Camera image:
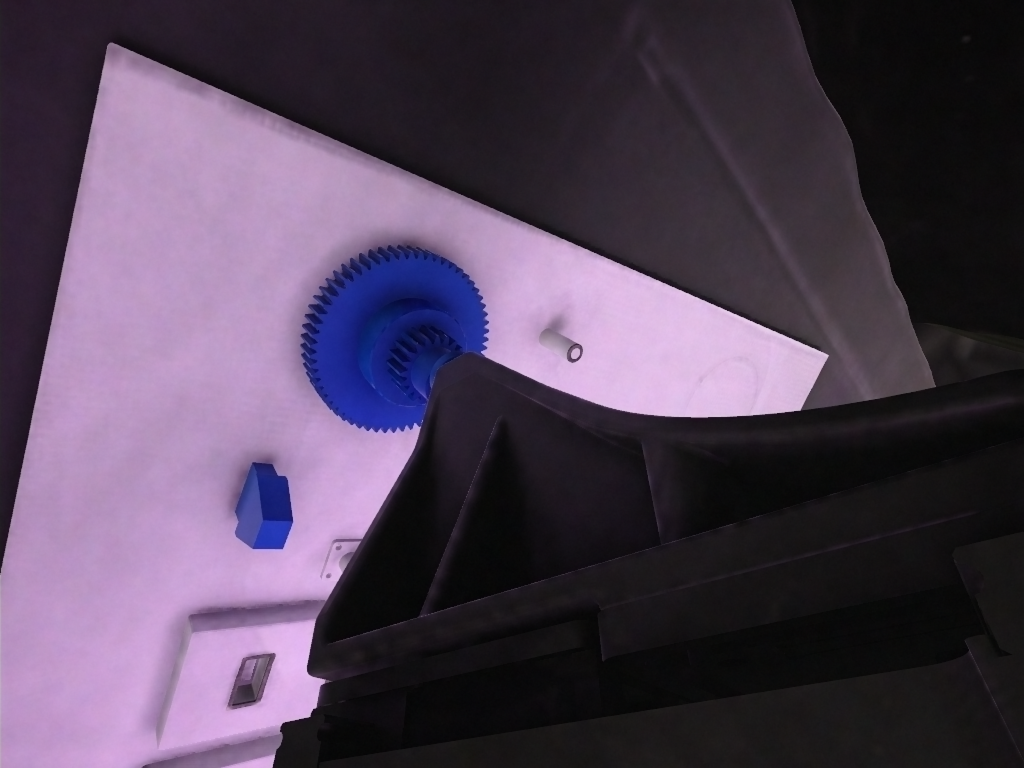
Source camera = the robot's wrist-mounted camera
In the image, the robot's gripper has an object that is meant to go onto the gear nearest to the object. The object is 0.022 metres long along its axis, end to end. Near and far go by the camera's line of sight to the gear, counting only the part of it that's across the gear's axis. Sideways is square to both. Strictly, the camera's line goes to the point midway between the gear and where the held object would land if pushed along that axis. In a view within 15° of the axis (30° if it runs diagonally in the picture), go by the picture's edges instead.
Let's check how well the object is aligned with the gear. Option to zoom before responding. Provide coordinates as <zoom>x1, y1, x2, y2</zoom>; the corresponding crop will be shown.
<zoom>400, 290, 560, 450</zoom>
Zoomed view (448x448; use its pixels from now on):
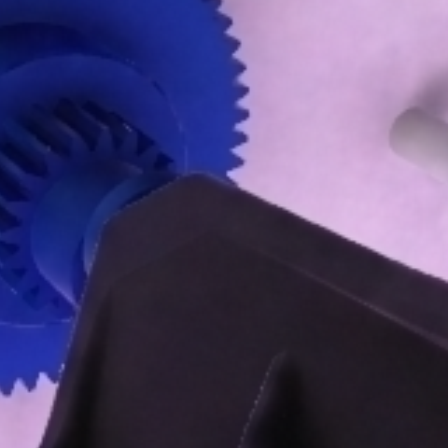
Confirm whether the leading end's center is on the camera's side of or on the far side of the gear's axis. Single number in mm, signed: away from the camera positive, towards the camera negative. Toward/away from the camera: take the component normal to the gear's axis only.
-3
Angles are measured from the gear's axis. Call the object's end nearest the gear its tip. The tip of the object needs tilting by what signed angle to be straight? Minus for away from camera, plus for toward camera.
+4°
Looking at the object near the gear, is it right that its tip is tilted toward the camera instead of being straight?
No
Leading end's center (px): (148, 238)
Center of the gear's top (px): (141, 264)
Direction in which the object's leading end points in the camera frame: [-0.51, -0.35, 0.78]
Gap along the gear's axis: 2 mm
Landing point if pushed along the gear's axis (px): (137, 229)
